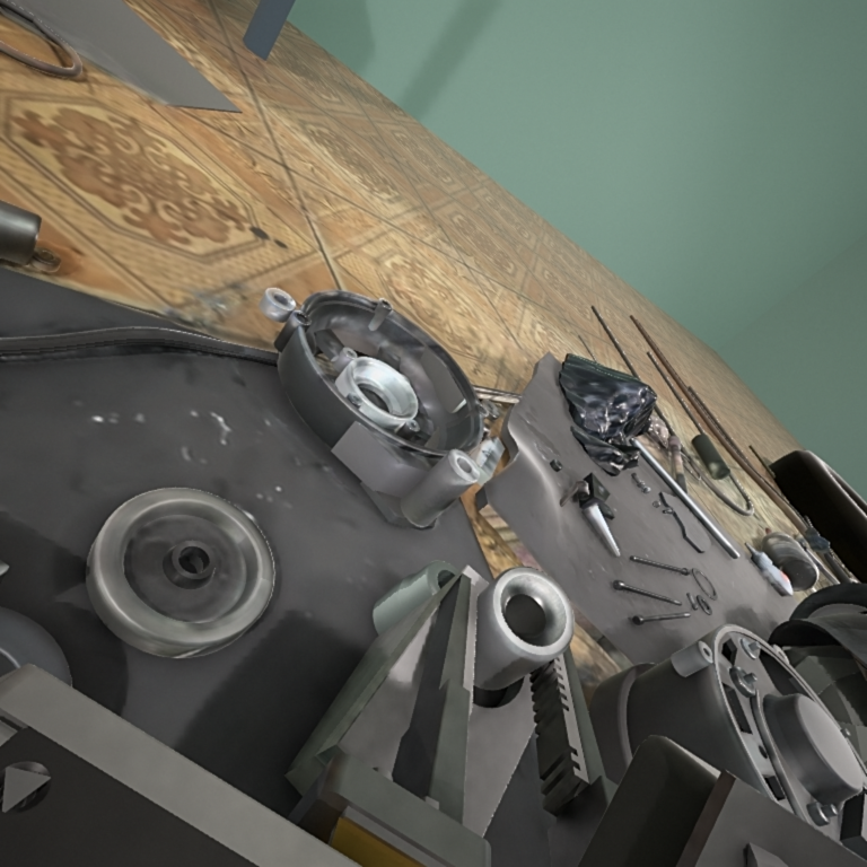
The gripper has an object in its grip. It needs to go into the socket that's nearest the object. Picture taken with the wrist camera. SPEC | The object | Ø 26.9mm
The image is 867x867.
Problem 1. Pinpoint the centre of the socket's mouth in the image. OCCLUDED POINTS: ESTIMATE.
(486, 659)
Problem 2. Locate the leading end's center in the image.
(486, 646)
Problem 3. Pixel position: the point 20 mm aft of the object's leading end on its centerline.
(512, 626)
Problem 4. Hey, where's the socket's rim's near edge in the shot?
(451, 679)
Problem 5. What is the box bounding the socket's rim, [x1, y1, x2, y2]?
[445, 614, 524, 708]
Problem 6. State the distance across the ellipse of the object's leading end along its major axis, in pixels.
87
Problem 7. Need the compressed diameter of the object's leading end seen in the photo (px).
72
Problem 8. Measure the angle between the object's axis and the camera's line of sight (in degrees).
29
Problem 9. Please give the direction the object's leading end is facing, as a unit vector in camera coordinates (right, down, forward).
[-0.31, 0.60, 0.74]
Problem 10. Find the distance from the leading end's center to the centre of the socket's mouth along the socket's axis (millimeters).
1
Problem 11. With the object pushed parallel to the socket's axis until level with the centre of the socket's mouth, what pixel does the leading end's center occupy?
(484, 647)
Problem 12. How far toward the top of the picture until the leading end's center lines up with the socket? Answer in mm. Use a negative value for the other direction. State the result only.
-3
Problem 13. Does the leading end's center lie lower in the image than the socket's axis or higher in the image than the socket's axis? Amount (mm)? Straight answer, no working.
3 mm higher
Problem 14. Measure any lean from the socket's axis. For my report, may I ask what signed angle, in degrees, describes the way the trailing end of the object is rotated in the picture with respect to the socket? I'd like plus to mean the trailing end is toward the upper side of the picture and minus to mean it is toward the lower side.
+3°
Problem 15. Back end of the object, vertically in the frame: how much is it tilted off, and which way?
3°, up
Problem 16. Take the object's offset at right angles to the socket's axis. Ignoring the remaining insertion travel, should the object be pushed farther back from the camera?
No.
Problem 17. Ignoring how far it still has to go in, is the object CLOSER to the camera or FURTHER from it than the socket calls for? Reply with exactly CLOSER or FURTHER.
FURTHER
